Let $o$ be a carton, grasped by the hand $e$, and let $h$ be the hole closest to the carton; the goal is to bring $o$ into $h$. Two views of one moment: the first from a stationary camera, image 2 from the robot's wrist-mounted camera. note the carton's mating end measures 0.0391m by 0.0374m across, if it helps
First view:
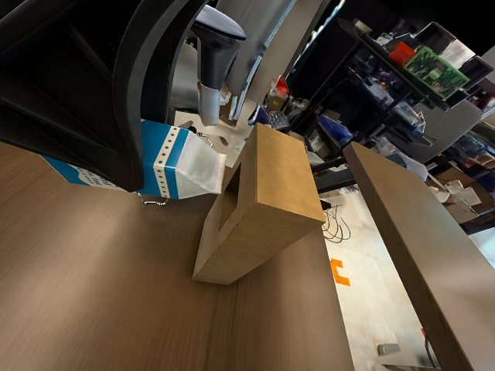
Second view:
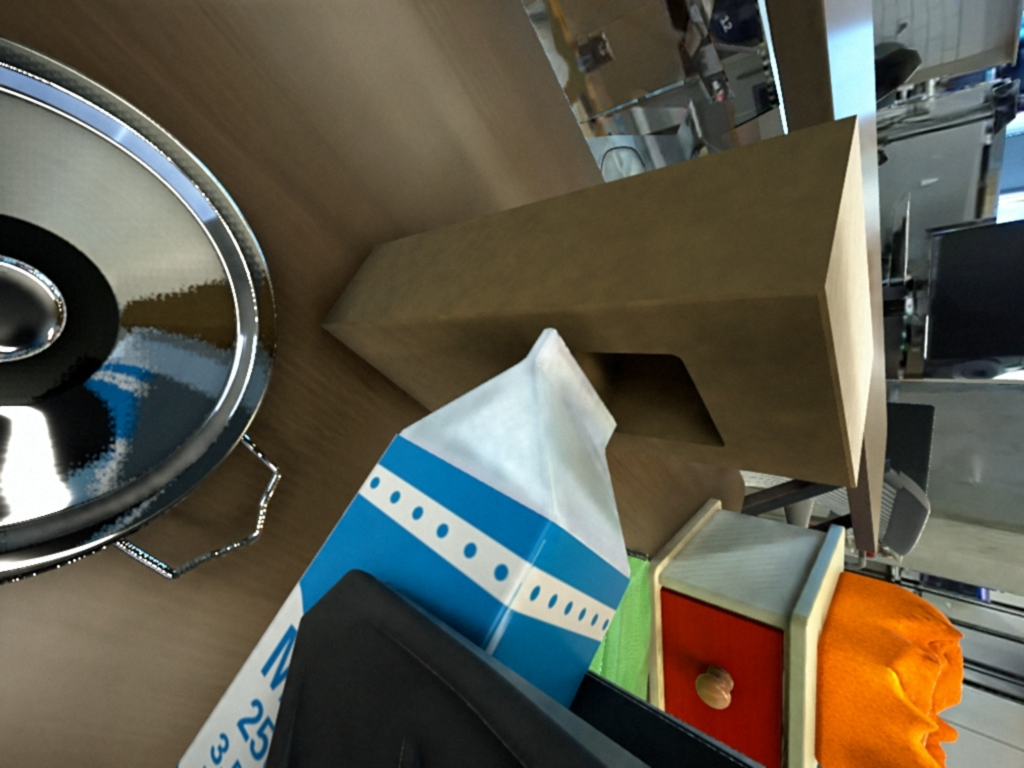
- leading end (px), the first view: [224, 173]
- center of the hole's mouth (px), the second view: [625, 399]
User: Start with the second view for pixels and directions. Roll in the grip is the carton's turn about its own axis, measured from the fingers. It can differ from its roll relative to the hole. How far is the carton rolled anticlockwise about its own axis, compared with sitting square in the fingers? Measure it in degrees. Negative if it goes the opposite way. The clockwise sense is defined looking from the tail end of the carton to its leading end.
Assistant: -7
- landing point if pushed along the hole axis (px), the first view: [232, 176]
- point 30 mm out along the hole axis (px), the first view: [188, 185]
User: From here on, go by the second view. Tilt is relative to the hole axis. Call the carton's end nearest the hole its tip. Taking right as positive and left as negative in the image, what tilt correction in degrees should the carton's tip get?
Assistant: -7°
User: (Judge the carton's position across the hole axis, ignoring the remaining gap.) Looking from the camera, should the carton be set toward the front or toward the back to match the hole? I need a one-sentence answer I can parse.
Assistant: It should be set toward the back.
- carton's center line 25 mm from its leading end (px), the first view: [191, 167]
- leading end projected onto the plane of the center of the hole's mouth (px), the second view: [597, 352]
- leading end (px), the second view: [587, 379]
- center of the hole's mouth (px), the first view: [229, 197]
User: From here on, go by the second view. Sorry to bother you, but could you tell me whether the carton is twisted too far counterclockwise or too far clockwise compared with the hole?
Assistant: Clockwise
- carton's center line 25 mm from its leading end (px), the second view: [528, 483]
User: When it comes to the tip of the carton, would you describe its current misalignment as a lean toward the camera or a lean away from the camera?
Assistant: Toward
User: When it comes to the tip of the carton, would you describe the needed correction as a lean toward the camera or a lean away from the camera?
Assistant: Away
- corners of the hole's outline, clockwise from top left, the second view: [524, 351], [677, 351], [728, 448], [593, 429]
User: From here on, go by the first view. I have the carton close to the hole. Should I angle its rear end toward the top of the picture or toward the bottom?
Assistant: Top
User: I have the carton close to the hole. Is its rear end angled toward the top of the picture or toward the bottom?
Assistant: Bottom
